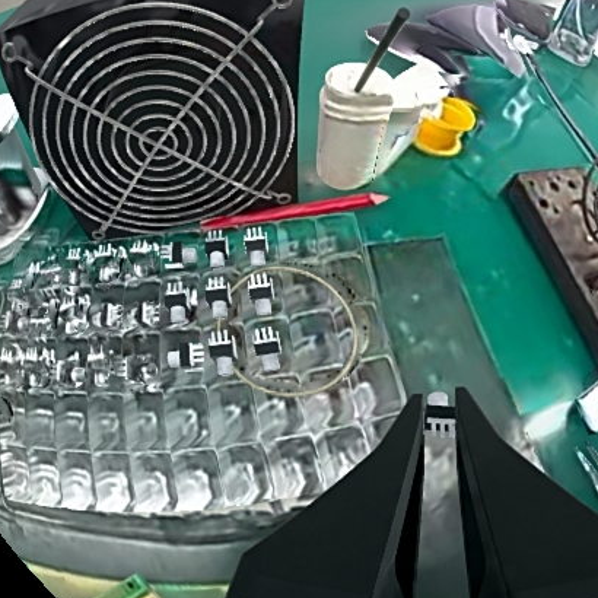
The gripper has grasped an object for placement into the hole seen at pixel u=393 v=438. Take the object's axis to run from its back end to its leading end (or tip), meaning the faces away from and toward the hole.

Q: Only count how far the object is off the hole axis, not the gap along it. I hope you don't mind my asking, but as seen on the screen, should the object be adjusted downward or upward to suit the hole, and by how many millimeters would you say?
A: Downward, 3.1 mm
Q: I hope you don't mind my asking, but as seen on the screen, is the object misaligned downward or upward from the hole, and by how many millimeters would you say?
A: Upward, 3.1 mm
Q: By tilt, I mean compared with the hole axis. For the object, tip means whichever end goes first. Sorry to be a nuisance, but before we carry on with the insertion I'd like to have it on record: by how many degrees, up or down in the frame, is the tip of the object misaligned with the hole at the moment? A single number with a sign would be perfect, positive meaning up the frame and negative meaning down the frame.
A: -16.0°
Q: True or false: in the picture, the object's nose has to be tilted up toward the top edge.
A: True
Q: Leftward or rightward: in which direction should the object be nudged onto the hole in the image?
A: Leftward
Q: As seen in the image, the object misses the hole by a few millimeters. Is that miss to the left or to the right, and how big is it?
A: To the right, 9.2 mm
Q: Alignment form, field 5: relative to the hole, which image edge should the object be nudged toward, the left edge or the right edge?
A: Left edge
